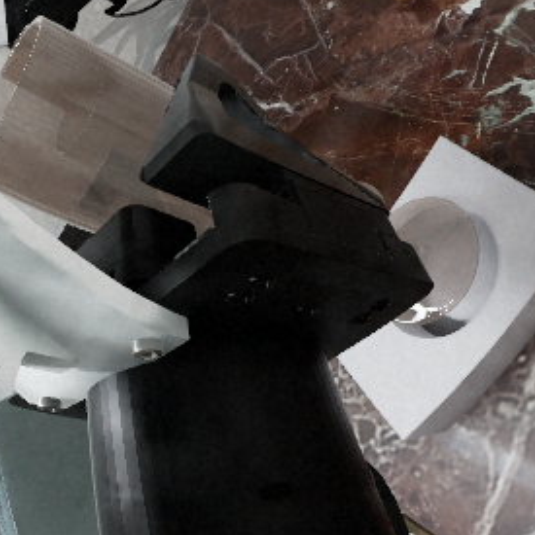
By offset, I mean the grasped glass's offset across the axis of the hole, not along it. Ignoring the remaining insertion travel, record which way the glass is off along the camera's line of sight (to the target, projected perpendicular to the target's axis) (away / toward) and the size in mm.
Away, 4.9 mm

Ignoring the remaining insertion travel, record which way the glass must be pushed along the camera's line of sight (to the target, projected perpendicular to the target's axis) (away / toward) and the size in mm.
Toward, 4.9 mm

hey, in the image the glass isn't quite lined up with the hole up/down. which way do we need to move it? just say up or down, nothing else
down
